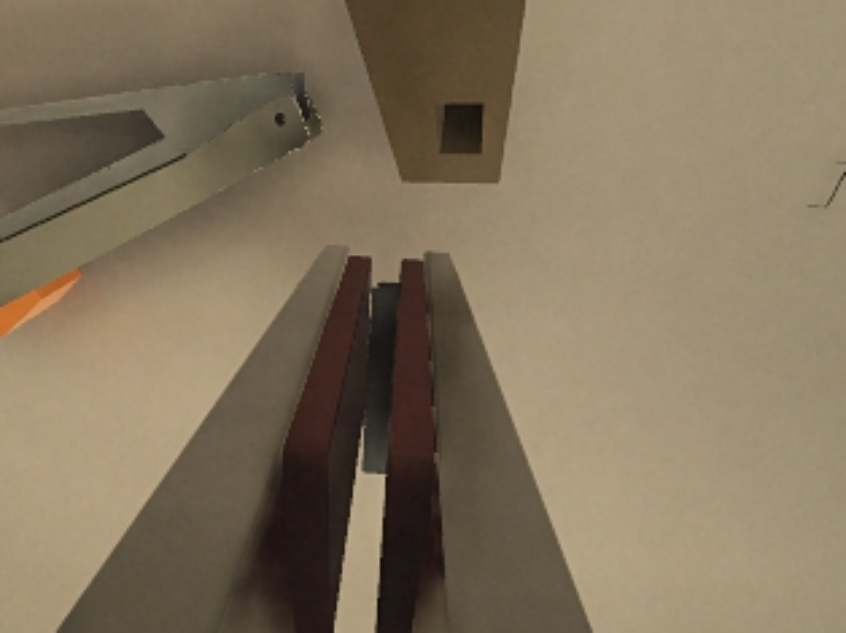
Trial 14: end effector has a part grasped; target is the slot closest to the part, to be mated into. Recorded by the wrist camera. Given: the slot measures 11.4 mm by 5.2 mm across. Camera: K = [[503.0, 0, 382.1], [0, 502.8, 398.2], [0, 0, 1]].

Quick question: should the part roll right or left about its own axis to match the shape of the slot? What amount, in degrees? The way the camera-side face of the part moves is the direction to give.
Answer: Left, 9°

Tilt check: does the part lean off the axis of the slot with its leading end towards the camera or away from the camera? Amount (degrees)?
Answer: Towards, 16°

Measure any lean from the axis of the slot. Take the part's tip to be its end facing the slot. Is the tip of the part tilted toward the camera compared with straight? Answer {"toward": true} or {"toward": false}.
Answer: {"toward": true}

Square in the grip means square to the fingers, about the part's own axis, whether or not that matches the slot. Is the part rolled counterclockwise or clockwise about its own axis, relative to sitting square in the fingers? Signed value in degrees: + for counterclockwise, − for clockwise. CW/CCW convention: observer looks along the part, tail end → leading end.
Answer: 0

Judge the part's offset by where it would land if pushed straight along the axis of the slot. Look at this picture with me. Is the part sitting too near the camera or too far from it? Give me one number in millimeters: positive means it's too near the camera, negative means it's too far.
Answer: -9.2 mm

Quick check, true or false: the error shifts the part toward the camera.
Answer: False
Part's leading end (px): [389, 284]
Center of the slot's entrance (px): [459, 131]
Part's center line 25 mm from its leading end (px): [377, 453]
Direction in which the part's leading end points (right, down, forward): [0.06, -0.95, -0.29]
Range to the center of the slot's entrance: 6.7 cm
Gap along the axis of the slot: 16.6 mm
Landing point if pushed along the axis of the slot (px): [400, 162]
